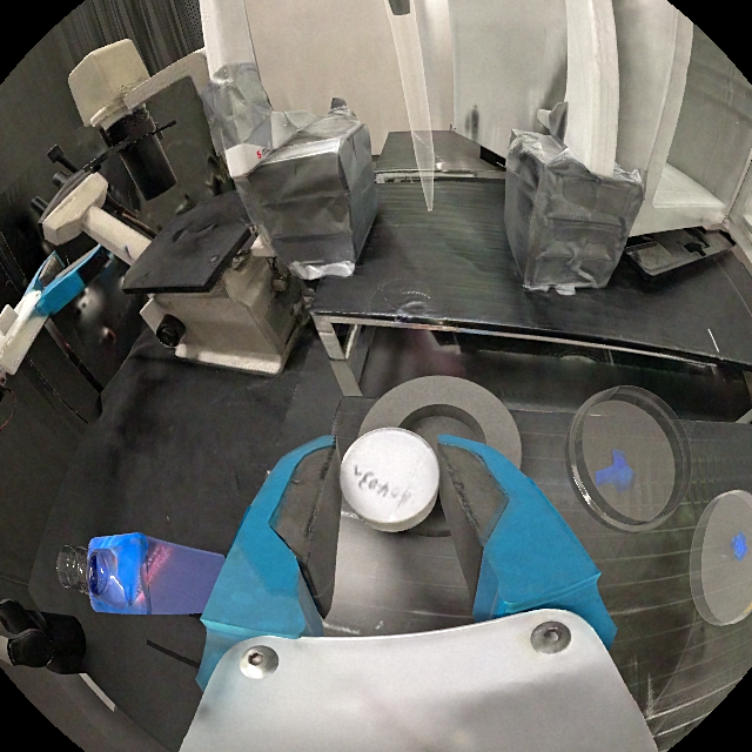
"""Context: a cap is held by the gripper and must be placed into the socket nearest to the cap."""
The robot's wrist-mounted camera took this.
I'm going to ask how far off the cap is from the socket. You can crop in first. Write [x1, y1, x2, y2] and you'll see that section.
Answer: [300, 380, 580, 660]
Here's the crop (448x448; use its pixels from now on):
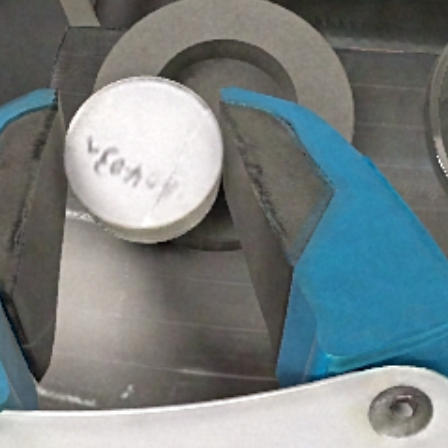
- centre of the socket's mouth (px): [223, 105]
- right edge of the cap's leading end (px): [221, 167]
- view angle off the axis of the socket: 21°
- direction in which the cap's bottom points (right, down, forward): [0.11, 0.53, 0.84]
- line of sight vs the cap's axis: 13°
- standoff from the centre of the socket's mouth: 4.7 mm
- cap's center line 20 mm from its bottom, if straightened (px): [141, 151]
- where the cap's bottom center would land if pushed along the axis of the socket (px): [149, 175]

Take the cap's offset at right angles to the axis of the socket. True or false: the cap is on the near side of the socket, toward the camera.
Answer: True

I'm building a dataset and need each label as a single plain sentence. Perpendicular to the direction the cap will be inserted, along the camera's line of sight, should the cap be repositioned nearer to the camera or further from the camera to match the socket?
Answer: It should be repositioned further from the camera.

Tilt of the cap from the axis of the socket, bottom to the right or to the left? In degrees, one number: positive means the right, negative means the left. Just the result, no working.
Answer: -1
